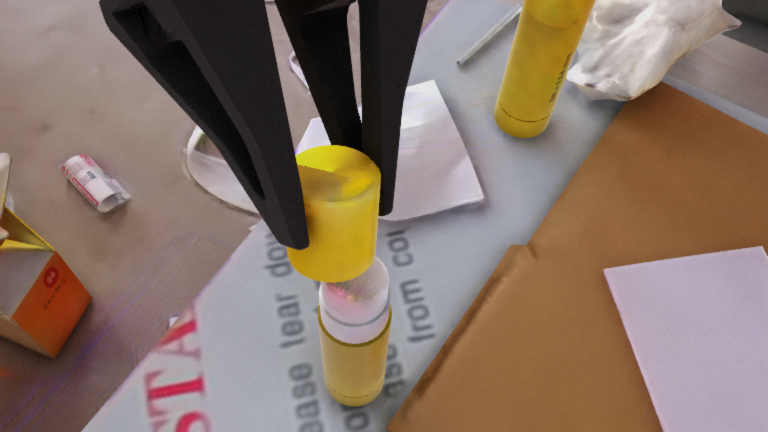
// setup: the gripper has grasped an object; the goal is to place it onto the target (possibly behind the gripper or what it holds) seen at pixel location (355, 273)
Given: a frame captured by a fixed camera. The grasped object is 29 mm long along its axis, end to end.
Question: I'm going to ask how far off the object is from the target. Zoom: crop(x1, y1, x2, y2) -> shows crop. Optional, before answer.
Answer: crop(200, 140, 420, 360)
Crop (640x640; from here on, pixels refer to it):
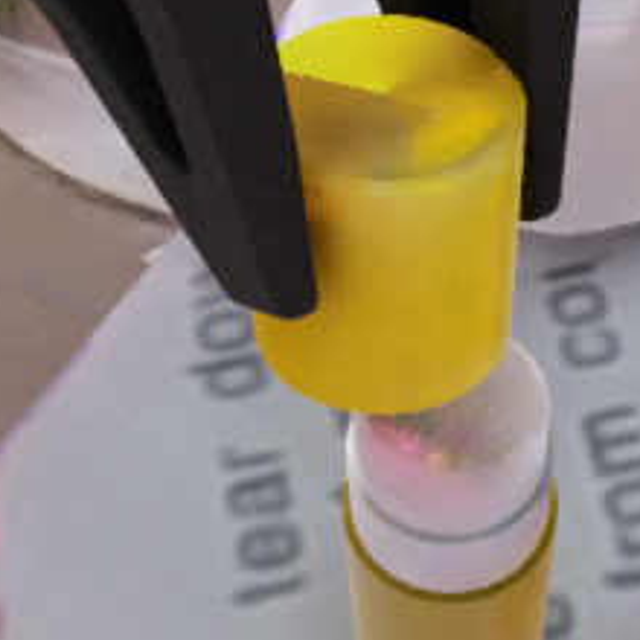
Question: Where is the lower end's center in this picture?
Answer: (382, 318)
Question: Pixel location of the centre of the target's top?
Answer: (451, 387)
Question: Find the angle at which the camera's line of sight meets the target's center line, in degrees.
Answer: 26.7°
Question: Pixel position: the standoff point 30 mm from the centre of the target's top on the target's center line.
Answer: (454, 236)
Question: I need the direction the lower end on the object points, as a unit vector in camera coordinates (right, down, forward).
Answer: [-0.06, 0.74, 0.68]
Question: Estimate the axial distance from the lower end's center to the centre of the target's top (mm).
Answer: 7.2 mm
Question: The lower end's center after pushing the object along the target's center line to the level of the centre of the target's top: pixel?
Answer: (384, 352)
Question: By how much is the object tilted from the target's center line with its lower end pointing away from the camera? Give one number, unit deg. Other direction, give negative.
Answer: -15.9
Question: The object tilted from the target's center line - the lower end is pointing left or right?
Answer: left
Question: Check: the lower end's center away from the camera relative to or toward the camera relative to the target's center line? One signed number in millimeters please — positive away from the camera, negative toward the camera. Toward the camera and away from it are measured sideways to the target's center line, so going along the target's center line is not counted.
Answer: 4.2
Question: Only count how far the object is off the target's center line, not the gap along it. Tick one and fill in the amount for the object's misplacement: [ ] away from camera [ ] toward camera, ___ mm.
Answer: Away from camera, 4.2 mm
